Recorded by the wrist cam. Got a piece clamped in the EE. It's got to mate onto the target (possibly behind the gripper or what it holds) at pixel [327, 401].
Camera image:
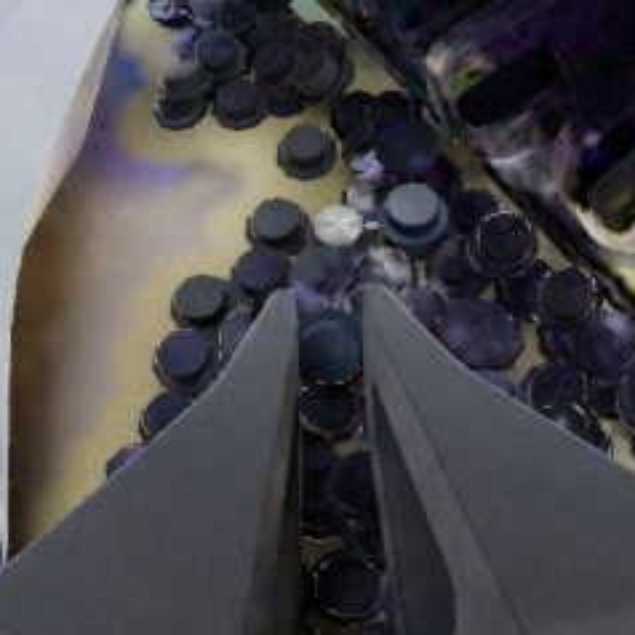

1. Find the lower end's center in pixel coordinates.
(329, 348)
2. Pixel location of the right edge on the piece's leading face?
(370, 339)
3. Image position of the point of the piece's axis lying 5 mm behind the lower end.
(331, 355)
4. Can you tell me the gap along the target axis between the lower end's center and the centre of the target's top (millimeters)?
6.5 mm
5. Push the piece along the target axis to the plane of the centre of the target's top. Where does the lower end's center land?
(332, 363)
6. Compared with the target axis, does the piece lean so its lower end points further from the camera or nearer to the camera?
further
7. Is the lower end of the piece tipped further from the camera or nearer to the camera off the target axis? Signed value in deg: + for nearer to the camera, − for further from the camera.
-37
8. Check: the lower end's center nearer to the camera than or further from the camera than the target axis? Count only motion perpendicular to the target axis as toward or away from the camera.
further
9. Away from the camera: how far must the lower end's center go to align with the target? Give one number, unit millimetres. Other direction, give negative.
-6.5
